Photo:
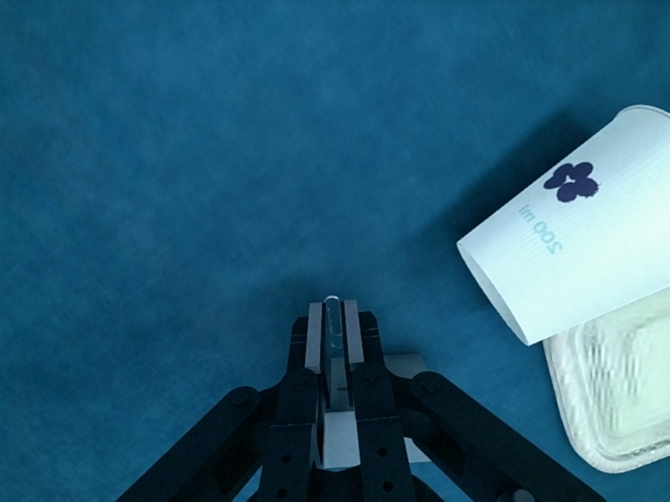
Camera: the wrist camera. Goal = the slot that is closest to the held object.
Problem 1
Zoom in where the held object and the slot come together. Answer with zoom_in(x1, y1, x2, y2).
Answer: zoom_in(250, 290, 390, 430)
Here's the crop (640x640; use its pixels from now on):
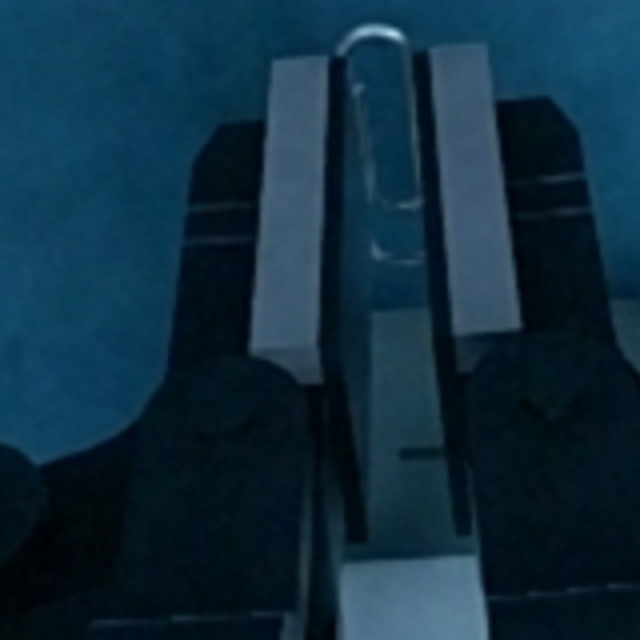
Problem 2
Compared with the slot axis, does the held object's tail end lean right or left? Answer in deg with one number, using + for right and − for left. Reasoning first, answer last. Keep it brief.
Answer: Leading end at (406, 263)
20 mm back along its center line: (386, 100)
If it were straight, that would be at (403, 73)
The difference has a component of 17.6 px left
At about 10.9 px/mm, that's 17.6 / 10.9 = 1.6 mm
Its tail end leans asin(1.6 / 20) = 5° that way, so its leading end points right
So: -5
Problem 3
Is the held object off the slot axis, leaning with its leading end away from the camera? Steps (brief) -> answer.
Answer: If it were straight, the held object would be seen about 60° from end-on
It's seen about 47° from end-on
Its tail end leans 60 - 47 = 13° towards the camera, so its leading end points away from the camera
So: yes
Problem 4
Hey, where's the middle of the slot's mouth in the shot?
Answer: (443, 451)
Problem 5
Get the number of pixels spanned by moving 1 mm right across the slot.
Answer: 10.1
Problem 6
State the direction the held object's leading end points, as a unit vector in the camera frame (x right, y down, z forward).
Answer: [0.10, 0.85, 0.51]
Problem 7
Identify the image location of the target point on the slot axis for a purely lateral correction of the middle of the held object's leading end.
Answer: (442, 262)
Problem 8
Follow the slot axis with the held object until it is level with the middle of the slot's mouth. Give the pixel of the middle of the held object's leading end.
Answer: (408, 453)
